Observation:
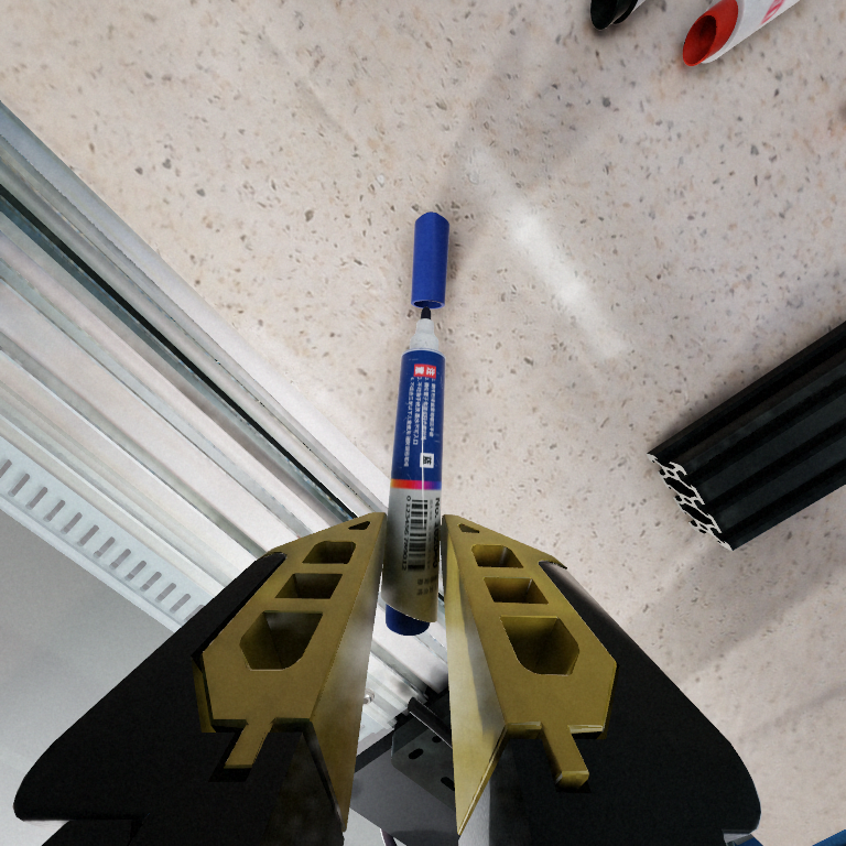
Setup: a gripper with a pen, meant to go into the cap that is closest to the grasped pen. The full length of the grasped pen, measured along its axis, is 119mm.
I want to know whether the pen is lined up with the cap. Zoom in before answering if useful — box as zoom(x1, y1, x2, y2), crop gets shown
zoom(350, 260, 470, 380)
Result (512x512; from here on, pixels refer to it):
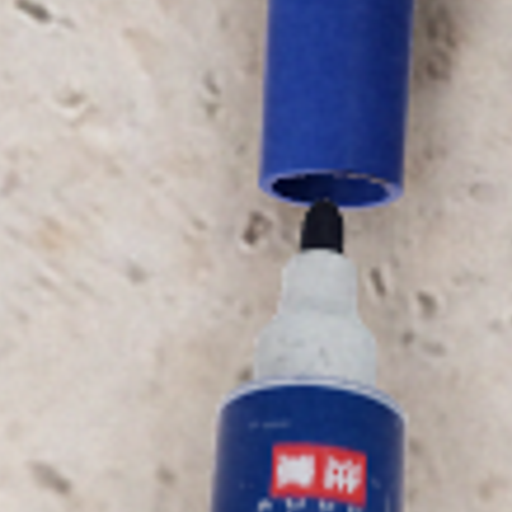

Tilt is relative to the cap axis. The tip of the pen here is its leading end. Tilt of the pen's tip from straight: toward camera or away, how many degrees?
Away, 23°

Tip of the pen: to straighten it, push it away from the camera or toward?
Toward

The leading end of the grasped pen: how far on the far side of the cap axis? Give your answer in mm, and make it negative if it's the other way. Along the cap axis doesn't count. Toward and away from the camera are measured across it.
-6

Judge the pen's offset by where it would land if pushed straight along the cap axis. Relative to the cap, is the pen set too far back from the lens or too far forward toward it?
Too far forward toward the lens, 6 mm.
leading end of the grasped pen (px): (324, 202)
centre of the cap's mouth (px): (330, 191)
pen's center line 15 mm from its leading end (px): (316, 337)
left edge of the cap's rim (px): (271, 187)
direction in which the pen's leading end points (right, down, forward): [0.05, -0.98, 0.20]
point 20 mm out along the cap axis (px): (319, 385)
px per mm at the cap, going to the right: 9.4
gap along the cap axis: 3 mm
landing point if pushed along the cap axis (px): (326, 174)
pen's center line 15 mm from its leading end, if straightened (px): (316, 357)
